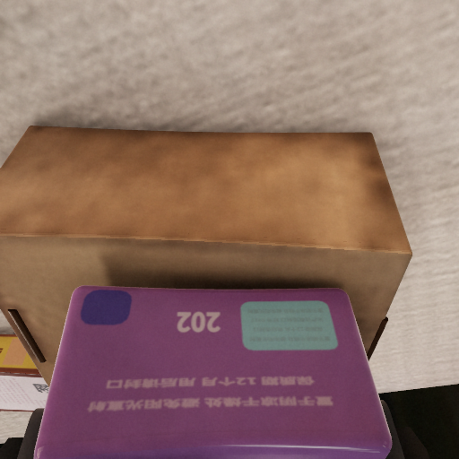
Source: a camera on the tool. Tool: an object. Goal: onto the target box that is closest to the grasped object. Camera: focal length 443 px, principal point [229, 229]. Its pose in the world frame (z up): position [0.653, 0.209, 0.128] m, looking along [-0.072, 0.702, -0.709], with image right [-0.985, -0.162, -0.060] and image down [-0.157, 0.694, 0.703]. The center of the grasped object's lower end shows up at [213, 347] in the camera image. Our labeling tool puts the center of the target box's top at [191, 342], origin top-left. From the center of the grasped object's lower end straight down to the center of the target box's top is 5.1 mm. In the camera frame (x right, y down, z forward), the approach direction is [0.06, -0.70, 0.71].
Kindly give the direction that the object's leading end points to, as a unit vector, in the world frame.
[0.08, 0.06, -1.00]

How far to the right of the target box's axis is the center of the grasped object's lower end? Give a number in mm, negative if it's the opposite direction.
+6.9

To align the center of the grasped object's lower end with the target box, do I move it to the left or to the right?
left

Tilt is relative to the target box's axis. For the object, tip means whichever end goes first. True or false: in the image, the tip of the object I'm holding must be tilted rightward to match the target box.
True

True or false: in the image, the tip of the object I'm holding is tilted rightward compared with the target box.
False

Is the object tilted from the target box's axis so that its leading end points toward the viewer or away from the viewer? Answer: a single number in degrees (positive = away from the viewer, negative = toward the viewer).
+3

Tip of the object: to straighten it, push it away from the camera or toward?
Toward

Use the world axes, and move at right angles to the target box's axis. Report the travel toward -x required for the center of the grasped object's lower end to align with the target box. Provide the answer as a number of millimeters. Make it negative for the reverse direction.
-6.5

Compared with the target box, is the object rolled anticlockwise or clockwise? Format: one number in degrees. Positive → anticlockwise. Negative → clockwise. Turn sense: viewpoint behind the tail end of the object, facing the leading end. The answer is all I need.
-1

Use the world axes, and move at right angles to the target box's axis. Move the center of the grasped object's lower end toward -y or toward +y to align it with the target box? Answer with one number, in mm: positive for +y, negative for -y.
+7.8

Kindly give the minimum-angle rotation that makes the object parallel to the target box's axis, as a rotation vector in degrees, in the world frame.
[-3, 5, 0]

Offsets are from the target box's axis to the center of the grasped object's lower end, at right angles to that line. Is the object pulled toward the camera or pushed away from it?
pulled

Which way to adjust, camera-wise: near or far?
Far.

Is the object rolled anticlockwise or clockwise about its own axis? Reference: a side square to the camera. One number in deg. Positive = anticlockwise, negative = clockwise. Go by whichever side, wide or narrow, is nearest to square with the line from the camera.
+1

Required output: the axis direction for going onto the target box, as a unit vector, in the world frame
[0.00, 0.00, -1.00]
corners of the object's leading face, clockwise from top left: [74, 281], [347, 278], [313, 394], [114, 399]
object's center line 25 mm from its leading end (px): [213, 433]
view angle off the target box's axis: 60°
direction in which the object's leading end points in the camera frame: [-0.03, -0.67, 0.74]
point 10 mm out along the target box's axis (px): [186, 372]
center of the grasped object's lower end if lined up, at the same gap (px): [188, 357]
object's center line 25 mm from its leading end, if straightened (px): [204, 435]
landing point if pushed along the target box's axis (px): [214, 332]
